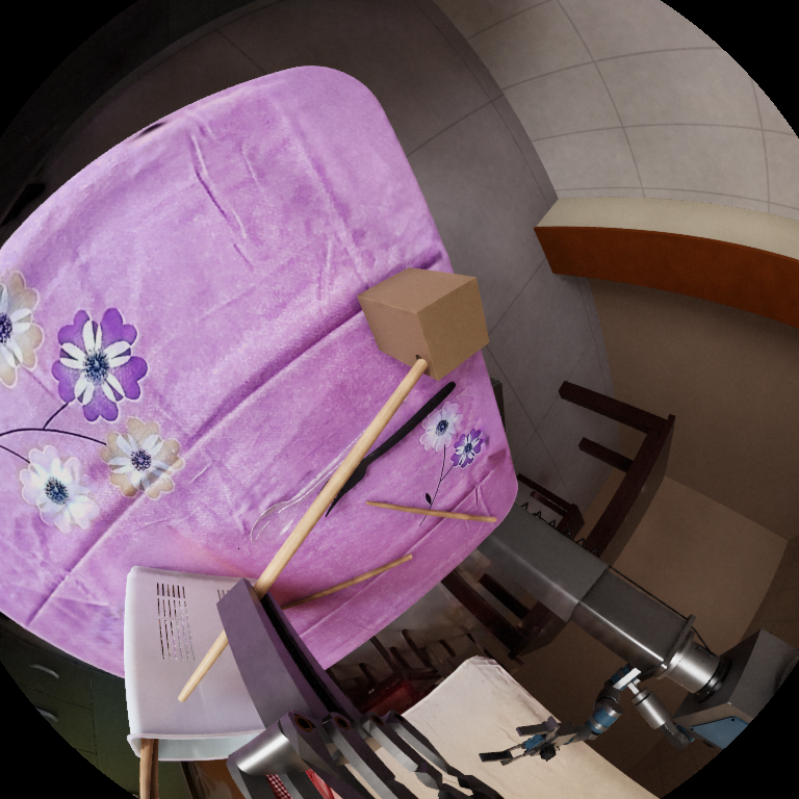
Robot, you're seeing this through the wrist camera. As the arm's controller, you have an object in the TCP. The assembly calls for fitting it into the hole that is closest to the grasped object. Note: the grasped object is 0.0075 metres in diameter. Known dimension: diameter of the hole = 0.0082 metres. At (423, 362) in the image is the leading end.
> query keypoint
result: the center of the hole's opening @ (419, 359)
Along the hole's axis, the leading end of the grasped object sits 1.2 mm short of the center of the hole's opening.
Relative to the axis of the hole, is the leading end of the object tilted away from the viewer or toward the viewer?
away
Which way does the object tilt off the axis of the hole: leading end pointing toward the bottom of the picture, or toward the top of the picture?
up
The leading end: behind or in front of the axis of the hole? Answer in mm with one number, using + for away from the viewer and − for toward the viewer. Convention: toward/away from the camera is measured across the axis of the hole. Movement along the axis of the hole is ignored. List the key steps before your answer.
Leading end at (423, 362), hole at (419, 359)
Gap along the axis ≈ 1.2 mm
Pushed straight in, it lands at (424, 361)
Its miss has a component of 2.7 px toward the viewer
Scale that way ≈ 0.62 px/mm
Offset = 2.7 / 0.62 = 4.4 mm
So: -4.4
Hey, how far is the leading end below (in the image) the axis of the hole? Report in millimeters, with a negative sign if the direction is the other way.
2.8
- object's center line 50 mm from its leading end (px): (382, 418)
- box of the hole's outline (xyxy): [415, 354, 424, 365]
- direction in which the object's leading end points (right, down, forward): [0.50, -0.69, 0.52]
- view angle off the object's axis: 51°
